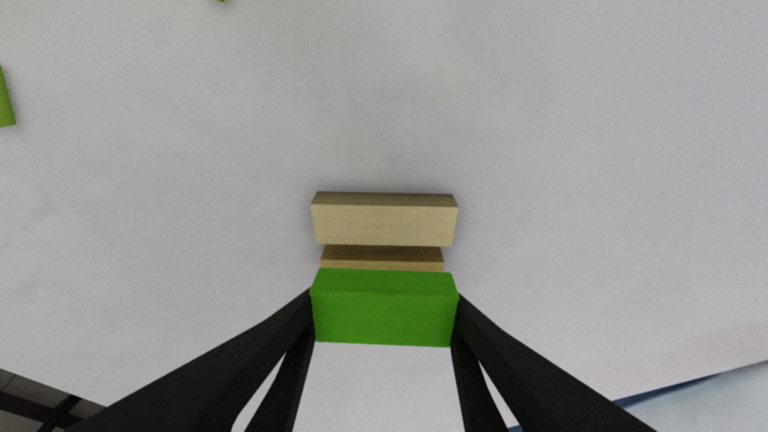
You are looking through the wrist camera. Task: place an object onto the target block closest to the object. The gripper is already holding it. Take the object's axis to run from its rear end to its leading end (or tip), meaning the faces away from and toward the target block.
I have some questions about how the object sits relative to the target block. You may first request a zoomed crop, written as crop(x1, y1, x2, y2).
crop(270, 100, 550, 380)
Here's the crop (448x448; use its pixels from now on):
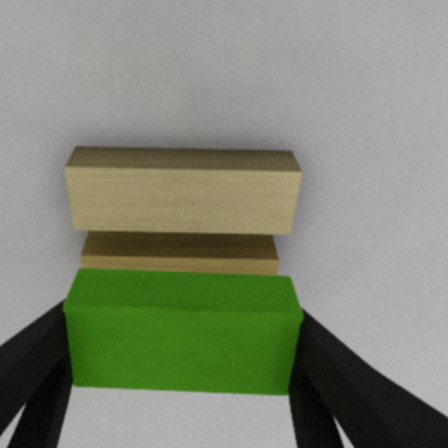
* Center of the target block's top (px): (182, 202)
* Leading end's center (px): (182, 311)
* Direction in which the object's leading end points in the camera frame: [0.03, -0.43, 0.90]
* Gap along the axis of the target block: 30 mm
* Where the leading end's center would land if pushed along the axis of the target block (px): (184, 242)
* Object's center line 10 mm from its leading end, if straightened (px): (182, 341)

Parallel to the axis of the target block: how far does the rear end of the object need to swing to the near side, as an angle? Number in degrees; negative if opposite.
-6.0

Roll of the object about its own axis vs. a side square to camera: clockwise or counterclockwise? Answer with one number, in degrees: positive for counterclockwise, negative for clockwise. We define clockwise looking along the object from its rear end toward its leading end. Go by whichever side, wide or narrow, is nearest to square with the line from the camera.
0.4

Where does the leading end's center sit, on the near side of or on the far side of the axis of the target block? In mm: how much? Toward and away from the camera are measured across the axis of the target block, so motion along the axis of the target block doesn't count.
Far side, 16 mm

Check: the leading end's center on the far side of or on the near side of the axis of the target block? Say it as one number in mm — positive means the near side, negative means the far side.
-16
